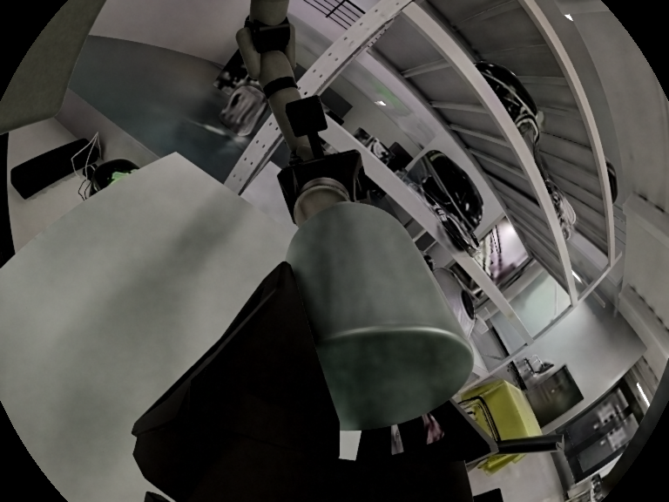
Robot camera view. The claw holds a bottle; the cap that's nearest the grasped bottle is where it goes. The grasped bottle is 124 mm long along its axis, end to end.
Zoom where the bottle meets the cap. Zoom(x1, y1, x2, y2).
zoom(190, 130, 530, 470)
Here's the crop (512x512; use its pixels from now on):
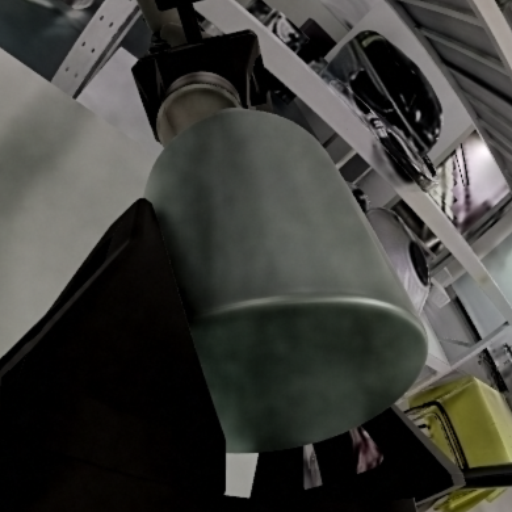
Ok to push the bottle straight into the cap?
Not yet. Move the bottle 16.8 mm left and 4.7 mm farther from the camera. Then slide it straight in.
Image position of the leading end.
(234, 149)
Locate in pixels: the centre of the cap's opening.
(200, 126)
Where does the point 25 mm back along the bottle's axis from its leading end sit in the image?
(238, 176)
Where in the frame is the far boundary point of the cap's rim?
(202, 163)
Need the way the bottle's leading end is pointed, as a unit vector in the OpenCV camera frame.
[-0.03, -0.51, 0.86]
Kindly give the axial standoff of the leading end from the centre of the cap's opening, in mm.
40.3
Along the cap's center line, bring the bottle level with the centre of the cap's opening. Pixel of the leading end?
(230, 118)
